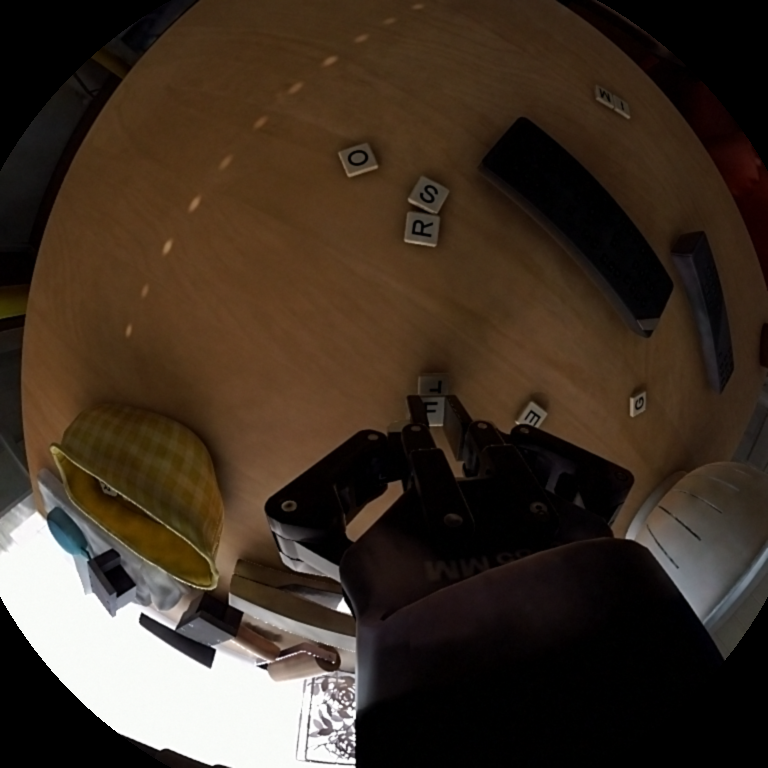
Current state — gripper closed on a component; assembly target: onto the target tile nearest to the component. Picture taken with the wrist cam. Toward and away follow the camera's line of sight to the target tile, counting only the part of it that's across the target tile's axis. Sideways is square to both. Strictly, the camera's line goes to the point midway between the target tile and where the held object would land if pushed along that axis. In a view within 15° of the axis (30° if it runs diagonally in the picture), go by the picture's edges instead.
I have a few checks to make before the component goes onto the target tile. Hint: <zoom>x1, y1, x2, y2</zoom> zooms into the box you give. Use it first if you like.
<zoom>360, 360, 470, 470</zoom>
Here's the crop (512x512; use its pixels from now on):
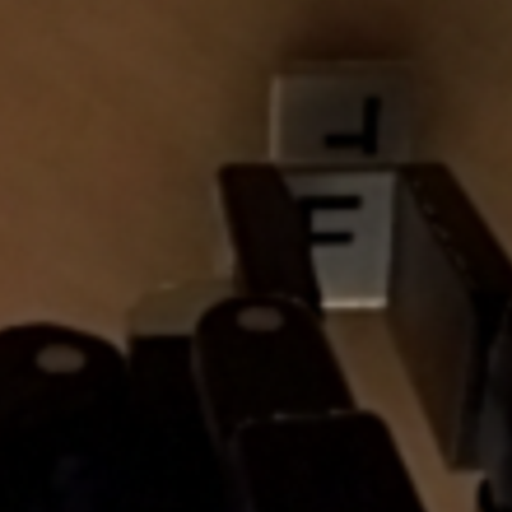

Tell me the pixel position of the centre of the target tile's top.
[346, 139]

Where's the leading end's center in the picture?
[323, 227]

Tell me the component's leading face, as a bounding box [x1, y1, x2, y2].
[246, 154, 401, 298]

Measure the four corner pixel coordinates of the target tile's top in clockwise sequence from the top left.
[275, 68], [422, 66], [414, 206], [272, 211]

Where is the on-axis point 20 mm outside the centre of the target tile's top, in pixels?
[381, 190]

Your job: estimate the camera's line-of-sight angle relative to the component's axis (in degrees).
24°

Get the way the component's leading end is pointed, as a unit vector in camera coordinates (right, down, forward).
[-0.04, -0.28, 0.96]

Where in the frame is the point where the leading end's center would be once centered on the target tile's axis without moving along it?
[358, 155]

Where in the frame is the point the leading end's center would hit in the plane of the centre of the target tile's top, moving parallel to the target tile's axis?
[313, 208]

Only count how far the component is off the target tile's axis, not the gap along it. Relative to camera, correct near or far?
Near

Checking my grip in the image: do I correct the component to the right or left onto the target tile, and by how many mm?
Right, 8.2 mm

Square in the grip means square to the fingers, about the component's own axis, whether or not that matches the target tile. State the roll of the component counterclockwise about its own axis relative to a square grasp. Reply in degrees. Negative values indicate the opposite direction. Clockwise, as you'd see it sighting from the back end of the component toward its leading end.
0

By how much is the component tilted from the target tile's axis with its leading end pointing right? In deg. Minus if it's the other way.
0

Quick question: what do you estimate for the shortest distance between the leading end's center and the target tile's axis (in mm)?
10.1 mm

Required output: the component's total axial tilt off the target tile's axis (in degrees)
0°
